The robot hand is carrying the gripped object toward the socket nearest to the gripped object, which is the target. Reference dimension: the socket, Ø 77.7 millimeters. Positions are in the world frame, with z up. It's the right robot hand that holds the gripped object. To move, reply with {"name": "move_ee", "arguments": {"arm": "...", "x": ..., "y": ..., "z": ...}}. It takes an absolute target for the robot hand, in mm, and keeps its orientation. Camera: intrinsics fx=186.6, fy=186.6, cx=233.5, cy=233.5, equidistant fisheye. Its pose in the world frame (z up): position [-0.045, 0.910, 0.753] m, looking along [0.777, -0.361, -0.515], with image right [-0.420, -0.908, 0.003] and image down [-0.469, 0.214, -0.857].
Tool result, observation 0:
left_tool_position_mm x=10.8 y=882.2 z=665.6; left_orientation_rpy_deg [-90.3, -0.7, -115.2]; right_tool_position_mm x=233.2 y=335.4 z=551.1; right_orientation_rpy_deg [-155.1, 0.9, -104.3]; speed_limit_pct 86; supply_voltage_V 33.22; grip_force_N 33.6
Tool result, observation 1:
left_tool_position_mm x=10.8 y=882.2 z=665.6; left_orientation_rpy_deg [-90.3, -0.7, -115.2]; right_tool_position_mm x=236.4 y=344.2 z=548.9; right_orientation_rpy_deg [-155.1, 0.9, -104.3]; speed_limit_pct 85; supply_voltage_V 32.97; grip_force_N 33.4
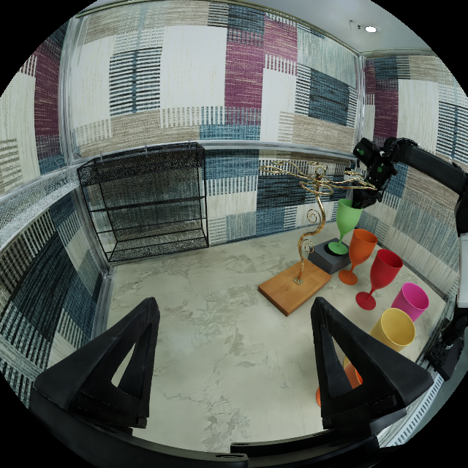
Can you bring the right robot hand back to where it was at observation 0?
{"name": "move_ee", "arguments": {"arm": "right", "x": 233.2, "y": 335.4, "z": 551.1}}
